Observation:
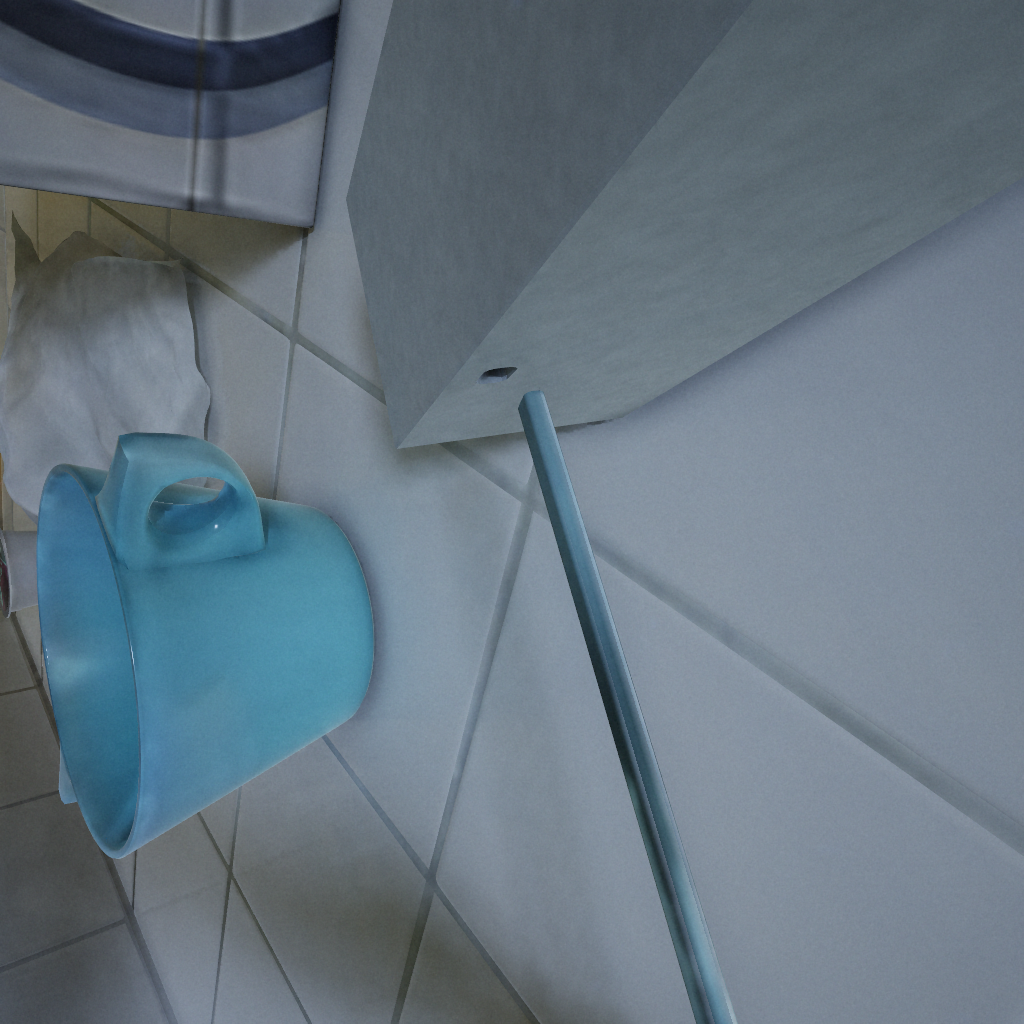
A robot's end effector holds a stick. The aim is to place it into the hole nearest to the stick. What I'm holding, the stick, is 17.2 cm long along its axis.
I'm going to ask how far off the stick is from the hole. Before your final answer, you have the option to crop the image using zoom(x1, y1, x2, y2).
zoom(350, 320, 680, 650)
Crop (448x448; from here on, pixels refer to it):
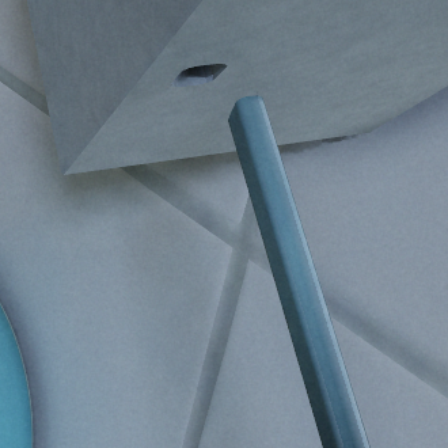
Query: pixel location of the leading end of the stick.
[245, 110]
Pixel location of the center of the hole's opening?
[198, 75]
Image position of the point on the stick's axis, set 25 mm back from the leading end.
[324, 376]
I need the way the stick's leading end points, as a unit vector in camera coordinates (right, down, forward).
[-0.24, -0.89, 0.38]
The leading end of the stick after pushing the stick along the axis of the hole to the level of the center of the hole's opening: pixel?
[234, 58]
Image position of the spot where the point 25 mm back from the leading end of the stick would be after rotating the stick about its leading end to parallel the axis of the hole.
[306, 391]
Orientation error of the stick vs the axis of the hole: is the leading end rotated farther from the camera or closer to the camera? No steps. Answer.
Farther
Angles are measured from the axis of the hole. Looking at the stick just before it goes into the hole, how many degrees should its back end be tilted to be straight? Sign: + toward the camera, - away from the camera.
-17°
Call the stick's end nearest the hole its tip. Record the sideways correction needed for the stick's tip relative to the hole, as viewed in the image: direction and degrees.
Right, 4°
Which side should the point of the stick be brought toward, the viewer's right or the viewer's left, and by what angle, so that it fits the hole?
The viewer's right, 4°
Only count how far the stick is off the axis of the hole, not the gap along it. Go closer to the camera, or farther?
Farther.
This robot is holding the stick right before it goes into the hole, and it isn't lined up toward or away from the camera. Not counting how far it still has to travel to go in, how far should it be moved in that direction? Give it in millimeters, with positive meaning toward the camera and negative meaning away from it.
-3.2 mm
